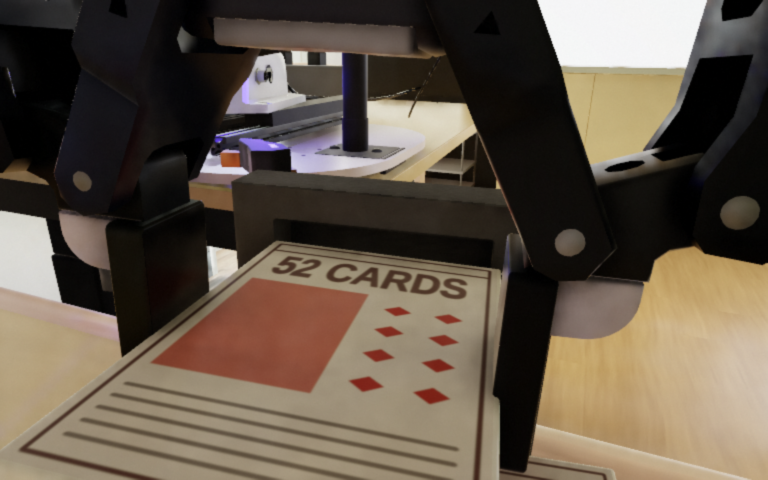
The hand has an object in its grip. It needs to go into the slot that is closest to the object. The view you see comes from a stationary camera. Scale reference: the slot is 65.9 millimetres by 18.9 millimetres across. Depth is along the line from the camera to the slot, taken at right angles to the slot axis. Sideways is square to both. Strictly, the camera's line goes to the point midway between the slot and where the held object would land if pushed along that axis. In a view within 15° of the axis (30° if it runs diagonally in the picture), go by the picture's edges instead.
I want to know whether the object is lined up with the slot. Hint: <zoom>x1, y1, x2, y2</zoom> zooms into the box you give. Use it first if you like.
<zoom>230, 20, 690, 480</zoom>
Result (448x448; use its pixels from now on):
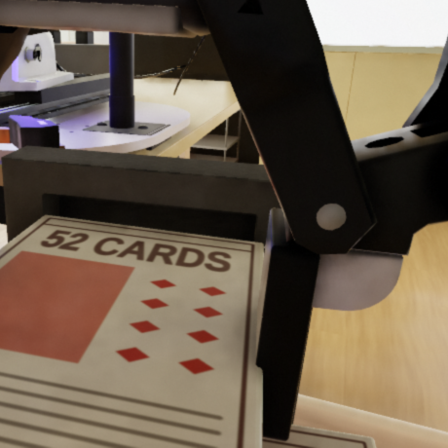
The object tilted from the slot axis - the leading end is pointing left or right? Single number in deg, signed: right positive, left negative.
1
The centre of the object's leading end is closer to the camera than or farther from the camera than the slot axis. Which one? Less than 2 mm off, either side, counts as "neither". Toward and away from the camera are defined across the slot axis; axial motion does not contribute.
farther
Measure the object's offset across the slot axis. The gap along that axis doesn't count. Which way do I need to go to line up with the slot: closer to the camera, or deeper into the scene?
Closer to the camera.
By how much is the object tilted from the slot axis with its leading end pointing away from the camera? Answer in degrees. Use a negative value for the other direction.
1
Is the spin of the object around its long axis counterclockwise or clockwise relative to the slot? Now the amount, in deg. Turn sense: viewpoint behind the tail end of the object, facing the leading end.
1° clockwise
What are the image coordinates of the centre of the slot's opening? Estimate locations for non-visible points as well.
(144, 232)
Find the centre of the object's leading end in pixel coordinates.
(147, 256)
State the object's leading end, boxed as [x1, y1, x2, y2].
[44, 213, 264, 300]
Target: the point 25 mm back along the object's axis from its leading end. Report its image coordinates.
(125, 295)
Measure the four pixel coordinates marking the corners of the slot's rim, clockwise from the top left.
(41, 192), (257, 214), (251, 273), (44, 248)
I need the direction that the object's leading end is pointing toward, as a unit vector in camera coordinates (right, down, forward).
[0.22, -0.32, 0.92]
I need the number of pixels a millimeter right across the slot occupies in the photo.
3.3
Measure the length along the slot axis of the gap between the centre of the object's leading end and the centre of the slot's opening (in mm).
6.1
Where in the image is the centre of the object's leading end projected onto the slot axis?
(139, 240)
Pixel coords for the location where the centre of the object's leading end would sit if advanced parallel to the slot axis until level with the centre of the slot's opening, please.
(152, 247)
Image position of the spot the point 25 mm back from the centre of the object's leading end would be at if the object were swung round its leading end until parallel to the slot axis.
(126, 297)
